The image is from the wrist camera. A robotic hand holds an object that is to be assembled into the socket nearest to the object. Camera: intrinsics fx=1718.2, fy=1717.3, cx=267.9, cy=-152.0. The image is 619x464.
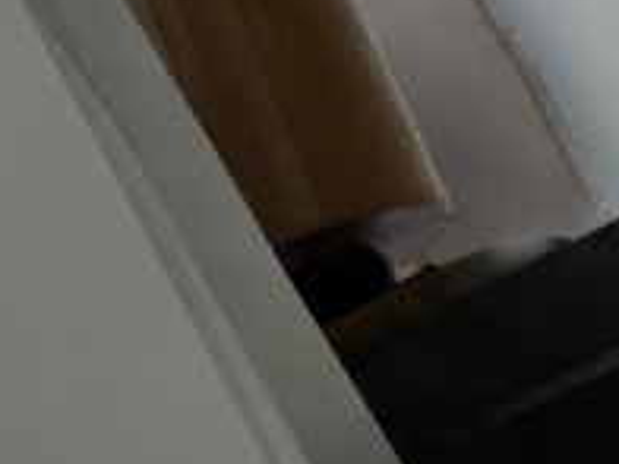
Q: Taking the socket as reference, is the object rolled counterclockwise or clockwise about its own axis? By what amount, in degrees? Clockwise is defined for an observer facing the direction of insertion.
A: counterclockwise, 11 degrees
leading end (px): [315, 279]
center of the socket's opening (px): [272, 295]
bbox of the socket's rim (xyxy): [156, 240, 384, 346]
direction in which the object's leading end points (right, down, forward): [-0.40, -0.84, 0.38]
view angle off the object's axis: 81 degrees
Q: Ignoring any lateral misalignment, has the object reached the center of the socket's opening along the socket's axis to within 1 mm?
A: yes
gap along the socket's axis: 0.6 mm
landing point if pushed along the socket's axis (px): [312, 273]
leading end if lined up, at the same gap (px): [275, 302]
